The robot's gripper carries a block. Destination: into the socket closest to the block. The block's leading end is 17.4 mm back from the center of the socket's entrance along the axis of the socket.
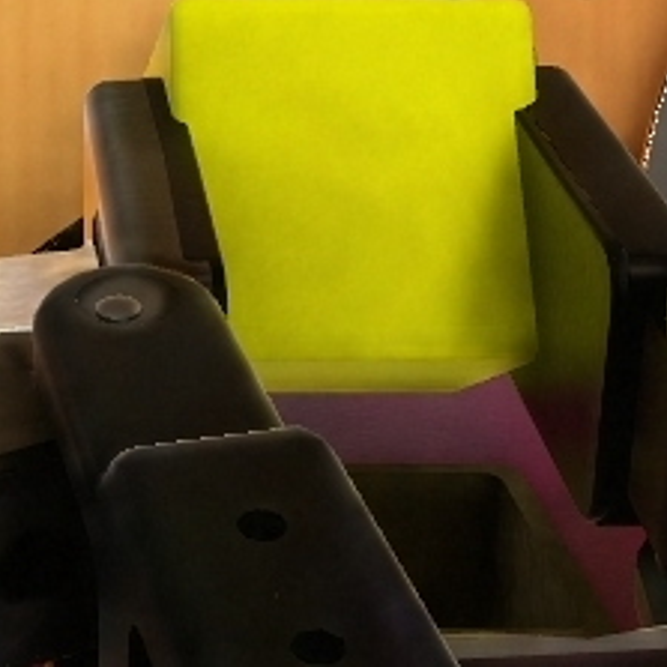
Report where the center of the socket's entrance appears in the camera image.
(360, 543)
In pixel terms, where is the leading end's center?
(333, 378)
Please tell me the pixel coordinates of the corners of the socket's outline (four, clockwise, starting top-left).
(167, 470), (498, 472), (591, 629), (195, 627)
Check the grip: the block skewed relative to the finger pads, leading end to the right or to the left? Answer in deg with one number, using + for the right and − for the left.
-2
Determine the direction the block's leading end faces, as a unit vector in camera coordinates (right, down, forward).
[0.01, 0.97, -0.25]
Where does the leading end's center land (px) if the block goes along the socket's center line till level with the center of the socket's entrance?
(323, 573)
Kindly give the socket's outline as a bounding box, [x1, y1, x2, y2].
[167, 470, 591, 629]
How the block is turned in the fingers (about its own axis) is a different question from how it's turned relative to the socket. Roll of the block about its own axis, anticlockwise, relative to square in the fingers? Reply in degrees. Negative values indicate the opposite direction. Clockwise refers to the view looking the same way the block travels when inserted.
+1
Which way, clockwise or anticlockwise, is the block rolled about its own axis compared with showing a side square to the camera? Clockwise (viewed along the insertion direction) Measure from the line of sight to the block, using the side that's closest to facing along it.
anticlockwise
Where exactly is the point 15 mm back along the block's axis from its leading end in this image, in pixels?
(326, 199)
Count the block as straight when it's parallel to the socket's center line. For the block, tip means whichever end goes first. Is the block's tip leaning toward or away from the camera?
It's leaning toward the camera.
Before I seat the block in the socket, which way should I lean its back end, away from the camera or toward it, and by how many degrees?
Toward the camera, by 25 degrees.
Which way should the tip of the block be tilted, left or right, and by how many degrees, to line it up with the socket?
Left, 5 degrees
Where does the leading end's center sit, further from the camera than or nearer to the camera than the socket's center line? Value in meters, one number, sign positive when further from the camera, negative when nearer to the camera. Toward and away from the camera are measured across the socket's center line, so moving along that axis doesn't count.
-0.0068
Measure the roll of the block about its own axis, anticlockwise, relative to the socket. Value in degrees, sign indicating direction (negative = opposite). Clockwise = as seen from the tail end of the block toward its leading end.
+2
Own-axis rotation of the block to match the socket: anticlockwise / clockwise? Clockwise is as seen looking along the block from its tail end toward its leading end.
clockwise
